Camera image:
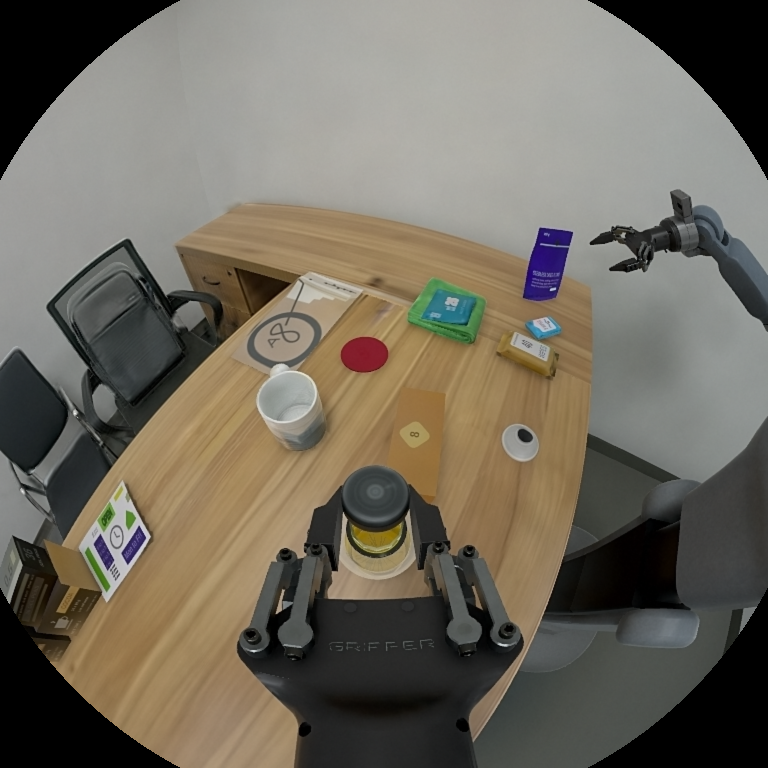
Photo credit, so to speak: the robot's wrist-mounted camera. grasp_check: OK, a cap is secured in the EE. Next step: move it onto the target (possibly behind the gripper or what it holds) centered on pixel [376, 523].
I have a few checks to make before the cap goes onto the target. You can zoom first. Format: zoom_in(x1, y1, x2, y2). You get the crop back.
zoom_in(310, 430, 450, 570)
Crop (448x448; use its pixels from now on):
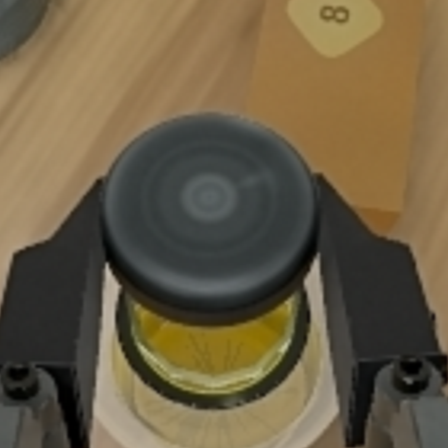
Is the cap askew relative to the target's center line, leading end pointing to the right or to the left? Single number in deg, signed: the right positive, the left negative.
0
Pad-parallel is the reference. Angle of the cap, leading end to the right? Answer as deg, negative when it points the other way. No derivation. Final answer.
0
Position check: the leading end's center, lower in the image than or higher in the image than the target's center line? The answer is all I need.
Higher
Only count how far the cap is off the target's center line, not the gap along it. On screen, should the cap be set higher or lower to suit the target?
lower
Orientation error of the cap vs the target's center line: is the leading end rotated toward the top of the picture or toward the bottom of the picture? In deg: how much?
Down, 11 deg
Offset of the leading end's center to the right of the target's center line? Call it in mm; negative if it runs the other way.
0
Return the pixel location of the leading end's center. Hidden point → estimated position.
(210, 229)
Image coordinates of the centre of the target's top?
(213, 299)
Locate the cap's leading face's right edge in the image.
(319, 229)
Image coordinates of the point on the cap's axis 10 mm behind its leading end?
(209, 205)
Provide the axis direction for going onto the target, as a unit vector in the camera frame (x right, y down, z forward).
[-0.01, 0.60, 0.80]
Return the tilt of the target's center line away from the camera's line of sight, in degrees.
10 deg
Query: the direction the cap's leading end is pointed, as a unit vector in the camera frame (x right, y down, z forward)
[-0.01, 0.75, 0.66]
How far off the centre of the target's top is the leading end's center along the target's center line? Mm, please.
Hard to tell from nearly end-on: about 14 to 35 mm. A look from the side would help.
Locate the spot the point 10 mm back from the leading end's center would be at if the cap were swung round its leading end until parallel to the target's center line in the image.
(209, 216)
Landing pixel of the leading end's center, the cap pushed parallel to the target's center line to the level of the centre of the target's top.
(211, 252)
